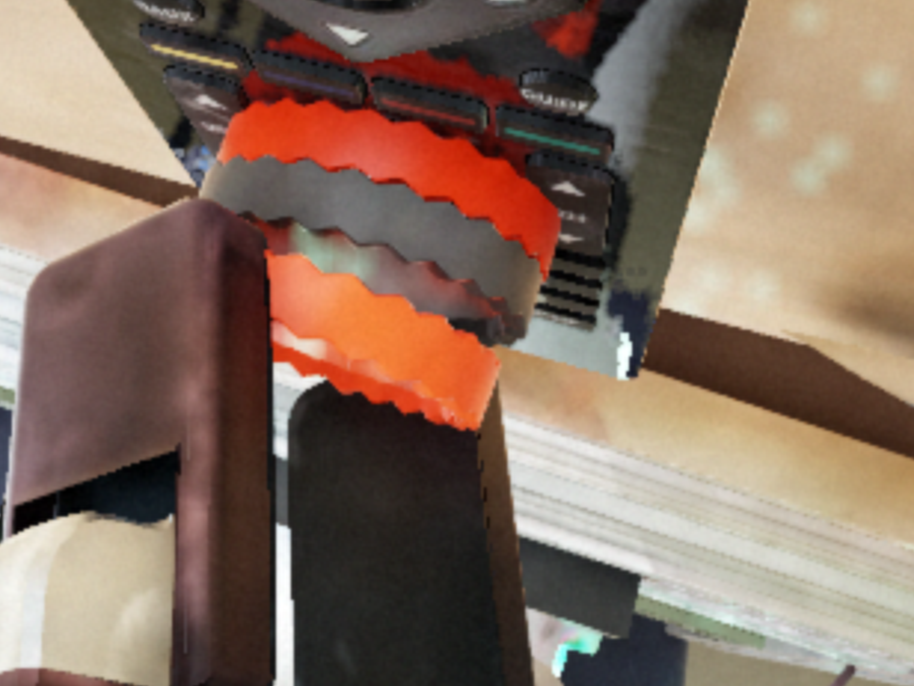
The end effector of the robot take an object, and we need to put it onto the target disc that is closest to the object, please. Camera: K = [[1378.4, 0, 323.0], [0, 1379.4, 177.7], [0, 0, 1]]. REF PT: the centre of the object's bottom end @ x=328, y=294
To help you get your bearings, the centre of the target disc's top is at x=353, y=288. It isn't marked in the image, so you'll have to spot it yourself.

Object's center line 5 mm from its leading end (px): x=307, y=346
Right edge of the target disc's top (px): x=524, y=342
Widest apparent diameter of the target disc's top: 352 px
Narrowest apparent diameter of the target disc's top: 78 px
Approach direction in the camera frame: [0.30, -0.91, 0.28]
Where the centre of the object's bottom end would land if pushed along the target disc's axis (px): x=335, y=270
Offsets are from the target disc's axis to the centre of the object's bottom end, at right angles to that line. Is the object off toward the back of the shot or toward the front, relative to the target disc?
Toward the front
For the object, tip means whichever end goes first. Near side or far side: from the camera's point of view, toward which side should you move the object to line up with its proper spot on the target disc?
Far side
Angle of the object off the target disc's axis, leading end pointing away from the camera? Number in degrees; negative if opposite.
-4
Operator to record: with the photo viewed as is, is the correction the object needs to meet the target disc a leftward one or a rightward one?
Rightward
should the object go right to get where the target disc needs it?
yes
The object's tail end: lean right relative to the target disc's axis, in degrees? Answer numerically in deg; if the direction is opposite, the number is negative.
-4
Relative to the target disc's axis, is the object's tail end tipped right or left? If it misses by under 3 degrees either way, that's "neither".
Left
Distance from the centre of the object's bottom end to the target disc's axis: 5.3 mm
